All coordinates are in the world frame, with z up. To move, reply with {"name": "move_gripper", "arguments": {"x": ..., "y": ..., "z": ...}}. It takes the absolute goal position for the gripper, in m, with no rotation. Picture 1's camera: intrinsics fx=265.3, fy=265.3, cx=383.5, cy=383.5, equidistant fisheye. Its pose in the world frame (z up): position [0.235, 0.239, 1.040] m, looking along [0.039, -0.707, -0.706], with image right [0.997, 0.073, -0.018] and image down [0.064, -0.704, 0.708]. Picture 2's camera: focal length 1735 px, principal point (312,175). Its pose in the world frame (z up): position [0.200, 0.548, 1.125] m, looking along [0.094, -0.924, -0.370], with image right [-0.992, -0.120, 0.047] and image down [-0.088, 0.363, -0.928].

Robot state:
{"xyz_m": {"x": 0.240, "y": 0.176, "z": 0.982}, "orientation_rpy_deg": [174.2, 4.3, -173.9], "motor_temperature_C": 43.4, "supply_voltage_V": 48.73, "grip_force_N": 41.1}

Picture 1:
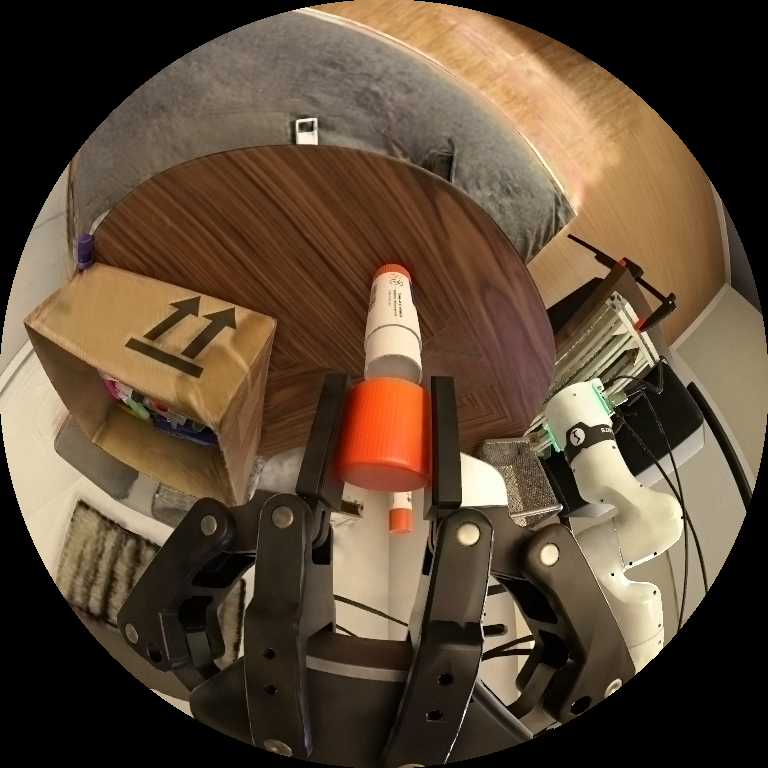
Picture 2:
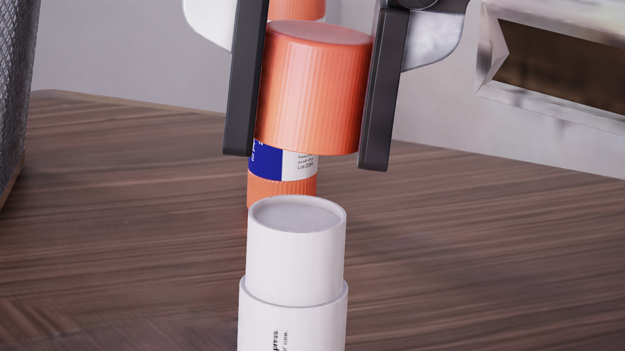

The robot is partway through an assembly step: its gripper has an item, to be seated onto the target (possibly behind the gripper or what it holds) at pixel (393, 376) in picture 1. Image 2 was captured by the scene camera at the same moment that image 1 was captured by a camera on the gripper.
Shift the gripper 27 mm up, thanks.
{"name": "move_gripper", "arguments": {"x": 0.240, "y": 0.176, "z": 1.009}}
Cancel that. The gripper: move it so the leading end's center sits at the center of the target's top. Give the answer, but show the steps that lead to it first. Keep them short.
Now at {"x": 0.240, "y": 0.176, "z": 0.982}
Move by {"x": 0.002, "y": -0.009, "z": -0.023}
x: 0.240 + 0.002 = 0.242
y: 0.176 - 0.009 = 0.167
z: 0.982 - 0.023 = 0.959
=> {"name": "move_gripper", "arguments": {"x": 0.242, "y": 0.167, "z": 0.959}}
